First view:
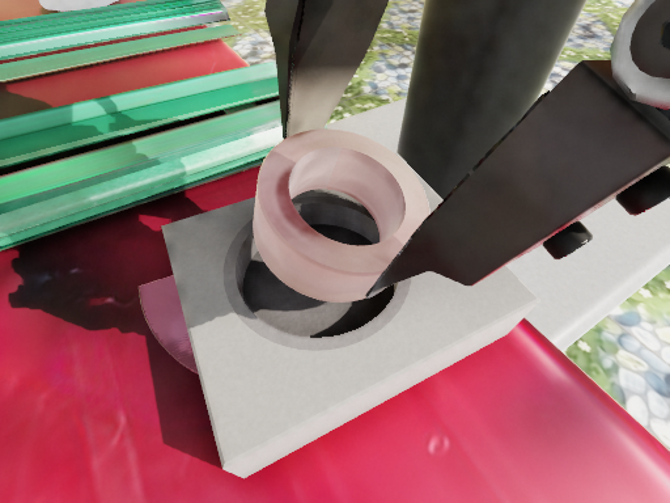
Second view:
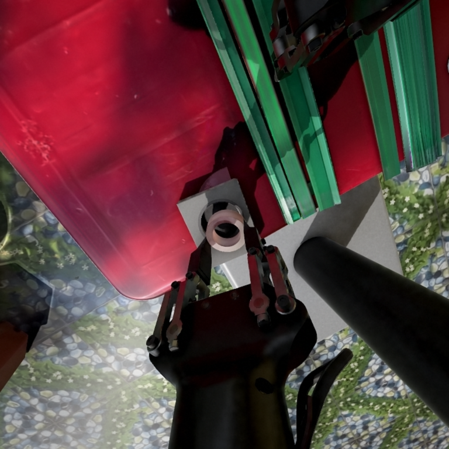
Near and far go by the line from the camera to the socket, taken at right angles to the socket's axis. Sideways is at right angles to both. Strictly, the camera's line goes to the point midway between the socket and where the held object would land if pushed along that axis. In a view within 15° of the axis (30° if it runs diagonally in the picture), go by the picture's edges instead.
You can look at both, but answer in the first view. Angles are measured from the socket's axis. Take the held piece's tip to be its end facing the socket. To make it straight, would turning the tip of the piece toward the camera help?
Yes

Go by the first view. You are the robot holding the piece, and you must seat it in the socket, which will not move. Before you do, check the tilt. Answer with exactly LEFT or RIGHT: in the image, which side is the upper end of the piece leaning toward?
RIGHT

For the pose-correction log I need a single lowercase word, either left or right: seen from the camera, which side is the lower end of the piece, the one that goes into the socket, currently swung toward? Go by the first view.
left

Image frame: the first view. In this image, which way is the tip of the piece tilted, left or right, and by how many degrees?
Left, 14 degrees

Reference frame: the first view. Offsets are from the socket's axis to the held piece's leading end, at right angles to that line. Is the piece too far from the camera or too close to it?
Too far from the camera, by 5.2 mm.

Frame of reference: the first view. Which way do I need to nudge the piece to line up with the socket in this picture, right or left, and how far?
Left, 3.7 mm

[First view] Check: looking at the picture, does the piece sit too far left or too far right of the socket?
Too far right
